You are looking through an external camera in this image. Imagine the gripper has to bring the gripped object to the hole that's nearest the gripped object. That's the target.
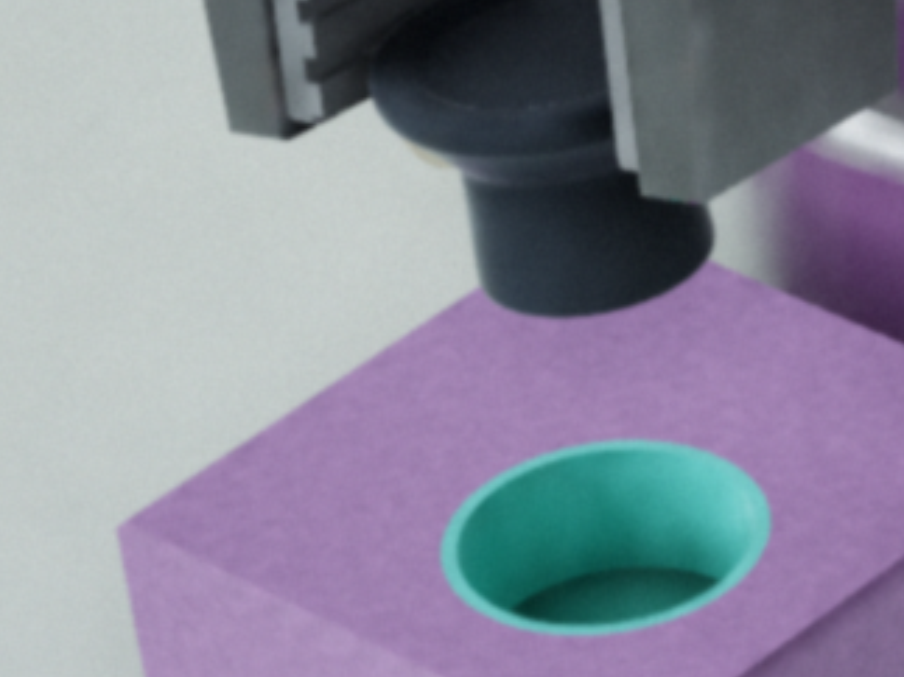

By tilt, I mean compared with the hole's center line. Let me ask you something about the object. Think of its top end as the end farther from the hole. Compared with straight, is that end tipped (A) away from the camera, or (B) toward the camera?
A
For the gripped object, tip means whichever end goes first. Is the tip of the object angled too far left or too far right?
Too far right
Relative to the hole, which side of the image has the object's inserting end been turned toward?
Right
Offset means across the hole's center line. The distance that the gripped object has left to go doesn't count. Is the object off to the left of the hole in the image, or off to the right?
It's off to the right.
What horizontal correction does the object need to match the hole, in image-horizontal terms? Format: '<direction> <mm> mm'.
left 2.1 mm
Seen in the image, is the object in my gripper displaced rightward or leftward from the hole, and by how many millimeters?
Rightward, 2.1 mm
